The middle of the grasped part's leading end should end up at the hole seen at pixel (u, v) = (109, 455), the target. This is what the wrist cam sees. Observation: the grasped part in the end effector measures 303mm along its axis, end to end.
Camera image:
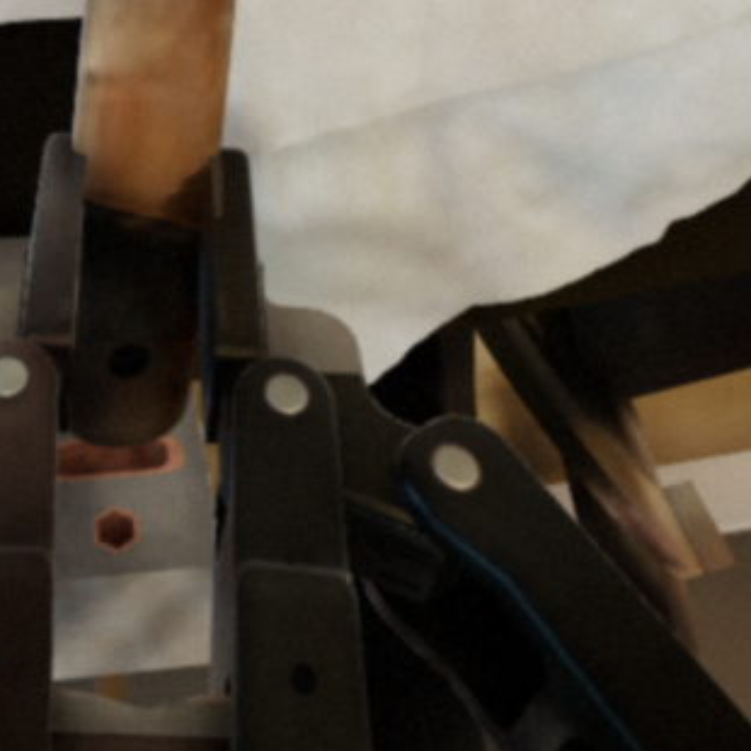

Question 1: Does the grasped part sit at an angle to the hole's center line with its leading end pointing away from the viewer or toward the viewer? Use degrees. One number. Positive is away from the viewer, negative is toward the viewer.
-2
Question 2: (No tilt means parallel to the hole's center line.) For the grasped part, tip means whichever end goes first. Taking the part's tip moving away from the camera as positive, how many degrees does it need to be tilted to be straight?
2°
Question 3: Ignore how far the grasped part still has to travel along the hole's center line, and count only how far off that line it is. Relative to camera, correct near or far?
Far
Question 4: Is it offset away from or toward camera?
Toward
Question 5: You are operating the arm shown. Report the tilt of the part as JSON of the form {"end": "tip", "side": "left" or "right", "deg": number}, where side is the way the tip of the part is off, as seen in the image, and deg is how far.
{"end": "tip", "side": "left", "deg": 3}
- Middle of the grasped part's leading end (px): (119, 431)
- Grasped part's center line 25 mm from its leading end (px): (128, 325)
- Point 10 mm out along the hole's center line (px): (109, 421)
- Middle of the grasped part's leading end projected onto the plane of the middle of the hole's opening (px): (118, 519)
